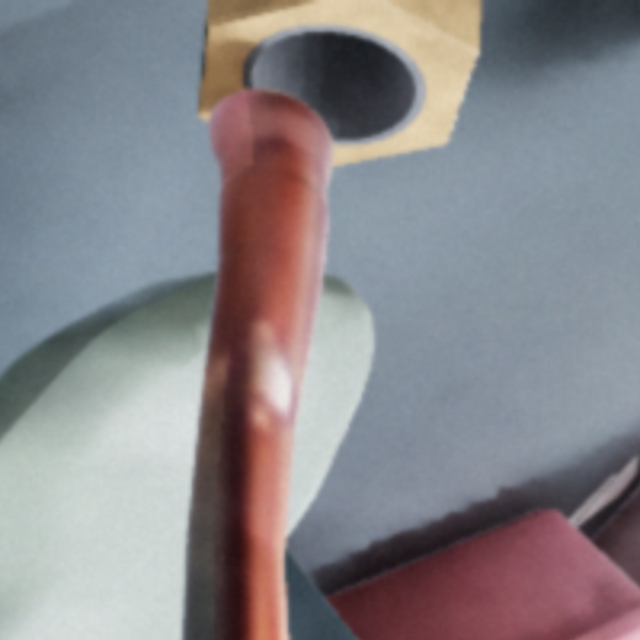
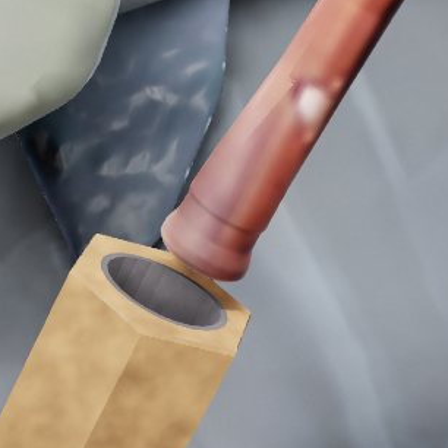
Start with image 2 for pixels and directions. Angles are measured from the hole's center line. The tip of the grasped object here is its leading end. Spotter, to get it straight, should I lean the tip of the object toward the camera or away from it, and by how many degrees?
Toward the camera, 3.7°
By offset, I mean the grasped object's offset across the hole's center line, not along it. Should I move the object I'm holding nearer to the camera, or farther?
I should move it nearer.
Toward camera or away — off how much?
4 mm away from the camera.
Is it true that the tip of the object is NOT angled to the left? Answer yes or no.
no
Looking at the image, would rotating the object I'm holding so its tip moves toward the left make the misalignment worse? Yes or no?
Yes
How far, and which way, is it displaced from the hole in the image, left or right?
2 mm right
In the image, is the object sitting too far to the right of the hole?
Yes
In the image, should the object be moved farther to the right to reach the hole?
No
